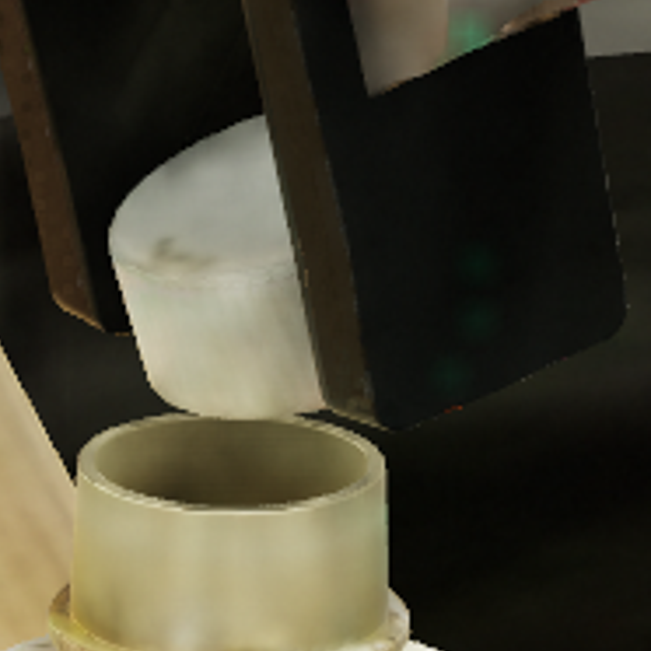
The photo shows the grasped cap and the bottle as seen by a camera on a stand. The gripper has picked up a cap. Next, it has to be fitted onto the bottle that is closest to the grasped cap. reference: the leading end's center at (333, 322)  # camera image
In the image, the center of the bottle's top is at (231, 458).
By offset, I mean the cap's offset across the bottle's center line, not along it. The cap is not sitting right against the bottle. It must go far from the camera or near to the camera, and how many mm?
Near to the camera, by 8.1 mm.

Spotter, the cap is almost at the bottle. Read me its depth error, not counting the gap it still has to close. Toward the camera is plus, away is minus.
-8.1 mm

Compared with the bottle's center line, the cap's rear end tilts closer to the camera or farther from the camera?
Closer

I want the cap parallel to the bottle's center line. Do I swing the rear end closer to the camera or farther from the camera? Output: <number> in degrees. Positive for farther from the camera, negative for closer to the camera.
9

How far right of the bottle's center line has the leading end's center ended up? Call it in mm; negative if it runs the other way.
7.0

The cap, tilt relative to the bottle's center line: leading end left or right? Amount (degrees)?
17° right

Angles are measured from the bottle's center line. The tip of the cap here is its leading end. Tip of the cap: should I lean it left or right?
Left.

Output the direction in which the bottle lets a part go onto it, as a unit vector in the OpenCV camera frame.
[0.02, 0.94, 0.35]

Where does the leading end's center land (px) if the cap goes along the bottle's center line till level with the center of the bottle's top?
(332, 422)
